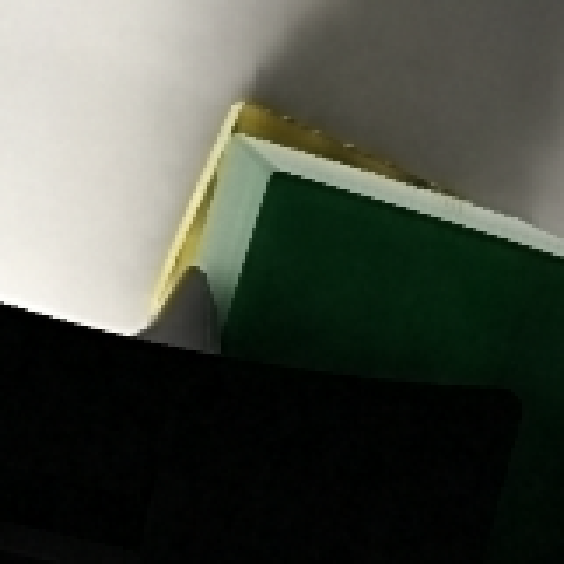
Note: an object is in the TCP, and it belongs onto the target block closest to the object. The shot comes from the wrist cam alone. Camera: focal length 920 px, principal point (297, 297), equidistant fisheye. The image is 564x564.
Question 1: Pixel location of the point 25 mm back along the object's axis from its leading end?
(372, 377)

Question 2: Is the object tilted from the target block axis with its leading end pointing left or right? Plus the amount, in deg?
Left, 2.1 degrees

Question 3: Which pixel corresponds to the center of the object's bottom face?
(336, 325)

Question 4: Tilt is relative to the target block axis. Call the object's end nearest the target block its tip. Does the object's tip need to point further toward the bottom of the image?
Yes

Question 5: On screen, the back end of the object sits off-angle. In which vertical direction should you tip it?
Up

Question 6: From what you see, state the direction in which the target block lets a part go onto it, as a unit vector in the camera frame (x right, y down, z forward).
[-0.12, -0.20, 0.97]

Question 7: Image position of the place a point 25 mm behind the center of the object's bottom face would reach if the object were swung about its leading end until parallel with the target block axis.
(365, 367)

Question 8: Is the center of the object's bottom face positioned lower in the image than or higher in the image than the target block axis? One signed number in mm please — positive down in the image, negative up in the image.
3

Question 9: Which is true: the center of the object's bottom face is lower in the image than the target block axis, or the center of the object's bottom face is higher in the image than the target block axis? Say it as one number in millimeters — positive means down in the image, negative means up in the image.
3

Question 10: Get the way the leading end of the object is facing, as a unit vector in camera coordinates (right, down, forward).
[-0.15, -0.25, 0.96]

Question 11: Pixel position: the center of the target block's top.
(311, 268)

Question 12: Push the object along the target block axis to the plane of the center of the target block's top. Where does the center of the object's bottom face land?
(309, 286)

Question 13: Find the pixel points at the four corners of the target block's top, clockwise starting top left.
(244, 97), (476, 202), (372, 426), (142, 336)

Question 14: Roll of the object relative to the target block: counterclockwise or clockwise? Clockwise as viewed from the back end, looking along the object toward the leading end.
Counterclockwise
